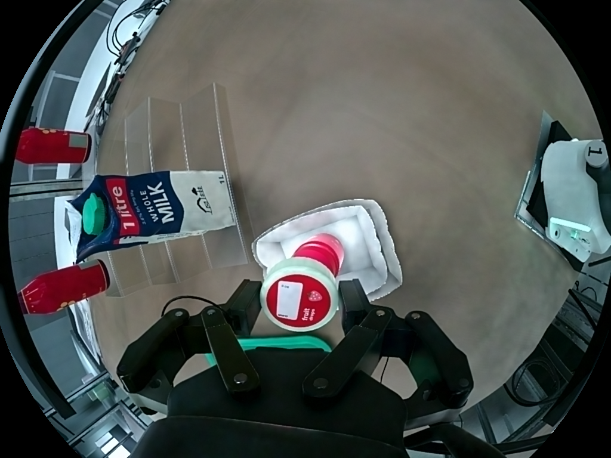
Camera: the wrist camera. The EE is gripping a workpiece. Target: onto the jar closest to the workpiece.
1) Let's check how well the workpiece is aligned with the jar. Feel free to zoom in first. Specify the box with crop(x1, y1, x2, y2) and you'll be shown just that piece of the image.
crop(220, 220, 360, 360)
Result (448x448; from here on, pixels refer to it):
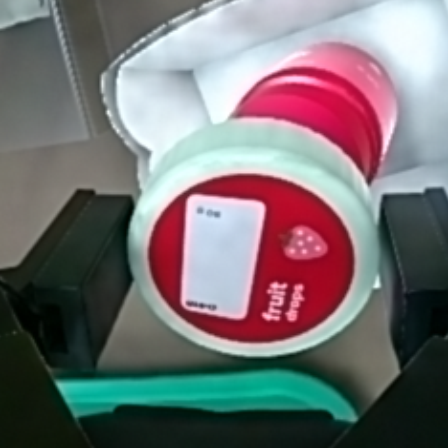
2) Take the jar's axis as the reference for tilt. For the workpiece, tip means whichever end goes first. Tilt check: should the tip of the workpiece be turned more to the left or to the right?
right
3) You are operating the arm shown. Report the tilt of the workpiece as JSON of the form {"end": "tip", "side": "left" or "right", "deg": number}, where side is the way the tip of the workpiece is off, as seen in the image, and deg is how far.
{"end": "tip", "side": "left", "deg": 12}
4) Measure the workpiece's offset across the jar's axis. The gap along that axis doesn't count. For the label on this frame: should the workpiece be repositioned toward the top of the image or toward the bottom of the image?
Bottom
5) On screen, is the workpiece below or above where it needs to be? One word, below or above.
above
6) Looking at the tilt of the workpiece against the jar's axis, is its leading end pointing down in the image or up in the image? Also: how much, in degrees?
up, 6°
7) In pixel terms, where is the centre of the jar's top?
(285, 170)
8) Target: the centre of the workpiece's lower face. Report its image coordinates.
(256, 224)
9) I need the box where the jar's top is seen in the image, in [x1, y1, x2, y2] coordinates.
[211, 94, 363, 241]
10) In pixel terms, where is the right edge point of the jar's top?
(364, 176)
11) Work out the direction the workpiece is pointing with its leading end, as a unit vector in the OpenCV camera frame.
[0.04, -0.25, 0.97]
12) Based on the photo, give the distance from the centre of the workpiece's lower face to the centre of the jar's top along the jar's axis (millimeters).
48 mm
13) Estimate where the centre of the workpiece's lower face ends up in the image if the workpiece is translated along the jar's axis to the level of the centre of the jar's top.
(301, 159)
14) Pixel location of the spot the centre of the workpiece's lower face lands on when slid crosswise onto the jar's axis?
(236, 236)
